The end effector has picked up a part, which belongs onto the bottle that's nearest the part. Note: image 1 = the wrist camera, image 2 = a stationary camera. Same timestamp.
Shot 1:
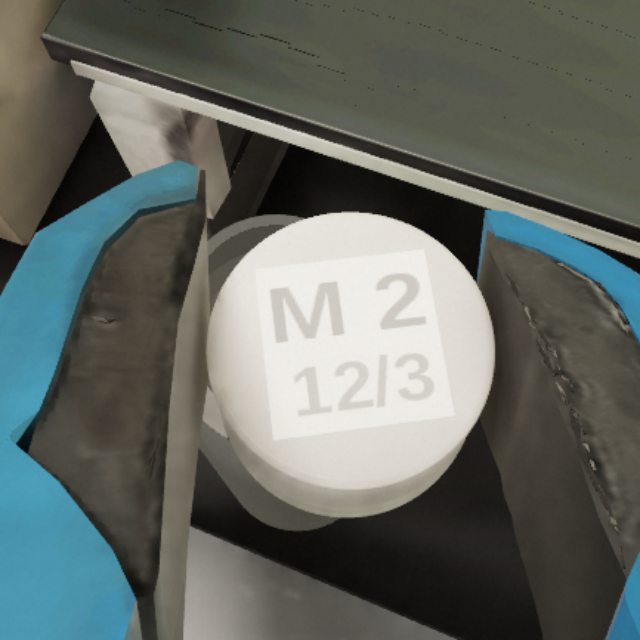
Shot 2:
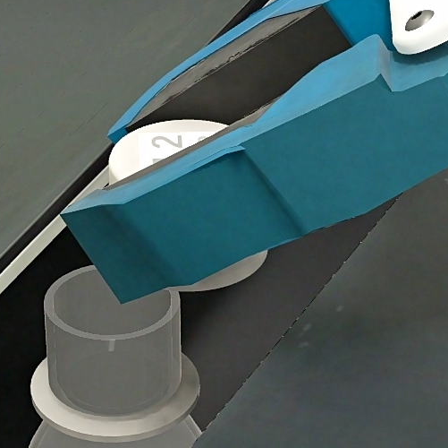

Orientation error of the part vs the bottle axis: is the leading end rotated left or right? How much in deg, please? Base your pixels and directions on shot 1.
0°
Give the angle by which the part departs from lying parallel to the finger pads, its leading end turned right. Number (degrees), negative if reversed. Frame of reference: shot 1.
1
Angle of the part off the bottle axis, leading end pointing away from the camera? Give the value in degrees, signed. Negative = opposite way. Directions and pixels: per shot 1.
1
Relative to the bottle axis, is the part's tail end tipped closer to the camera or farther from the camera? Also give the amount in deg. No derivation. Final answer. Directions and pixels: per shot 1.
1° closer
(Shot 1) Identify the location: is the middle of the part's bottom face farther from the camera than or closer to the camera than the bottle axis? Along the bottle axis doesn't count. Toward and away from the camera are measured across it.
closer
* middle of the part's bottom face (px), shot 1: (346, 388)
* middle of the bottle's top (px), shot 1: (274, 301)
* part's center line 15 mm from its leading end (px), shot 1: (349, 364)
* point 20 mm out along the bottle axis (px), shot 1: (267, 258)
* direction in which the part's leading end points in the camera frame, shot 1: [-0.04, 0.35, 0.94]
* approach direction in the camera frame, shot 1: [-0.04, 0.36, 0.93]
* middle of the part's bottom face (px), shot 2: (187, 246)
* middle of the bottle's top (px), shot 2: (111, 300)
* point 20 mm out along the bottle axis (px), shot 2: (109, 235)
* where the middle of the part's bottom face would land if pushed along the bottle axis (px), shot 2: (188, 275)
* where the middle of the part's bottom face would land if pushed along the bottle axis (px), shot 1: (345, 401)
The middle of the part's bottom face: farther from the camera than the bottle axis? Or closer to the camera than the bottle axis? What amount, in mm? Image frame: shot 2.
10.4 mm farther
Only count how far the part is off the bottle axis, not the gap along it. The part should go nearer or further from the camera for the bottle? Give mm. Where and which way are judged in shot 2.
Nearer, 10.4 mm.
